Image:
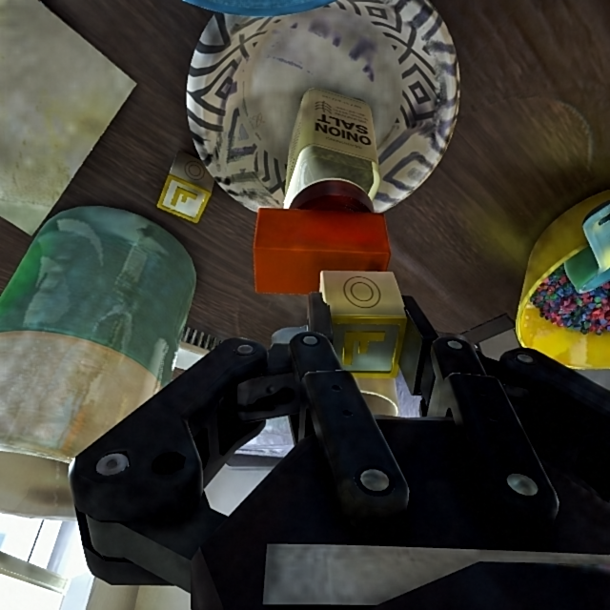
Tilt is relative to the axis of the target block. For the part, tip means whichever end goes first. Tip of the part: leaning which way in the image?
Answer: Left
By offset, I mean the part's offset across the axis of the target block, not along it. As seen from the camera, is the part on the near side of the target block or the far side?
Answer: near
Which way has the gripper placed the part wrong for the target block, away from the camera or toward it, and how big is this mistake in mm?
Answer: Toward the camera, 1.5 mm.
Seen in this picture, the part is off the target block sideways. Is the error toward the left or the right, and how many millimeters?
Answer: Toward the right, 14.0 mm
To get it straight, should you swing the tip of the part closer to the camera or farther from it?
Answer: closer
